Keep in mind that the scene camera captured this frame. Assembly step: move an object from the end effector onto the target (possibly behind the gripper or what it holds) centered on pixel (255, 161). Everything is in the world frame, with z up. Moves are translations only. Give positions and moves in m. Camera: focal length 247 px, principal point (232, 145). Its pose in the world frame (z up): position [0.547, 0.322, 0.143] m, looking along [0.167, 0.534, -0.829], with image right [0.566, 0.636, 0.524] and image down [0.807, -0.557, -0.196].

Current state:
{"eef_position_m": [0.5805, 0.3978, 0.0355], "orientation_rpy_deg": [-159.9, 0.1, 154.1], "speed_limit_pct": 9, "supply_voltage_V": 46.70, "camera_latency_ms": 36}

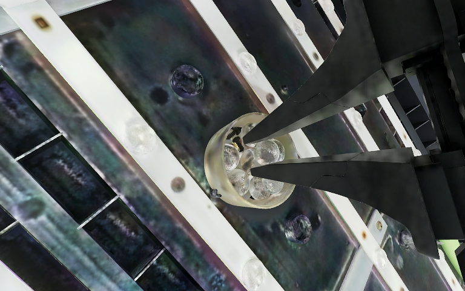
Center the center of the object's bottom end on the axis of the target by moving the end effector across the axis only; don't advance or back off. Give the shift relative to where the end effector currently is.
[0.0017, -0.0038, 0.0000]

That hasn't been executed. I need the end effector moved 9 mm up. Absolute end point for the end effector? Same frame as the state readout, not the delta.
[0.5805, 0.3978, 0.0445]
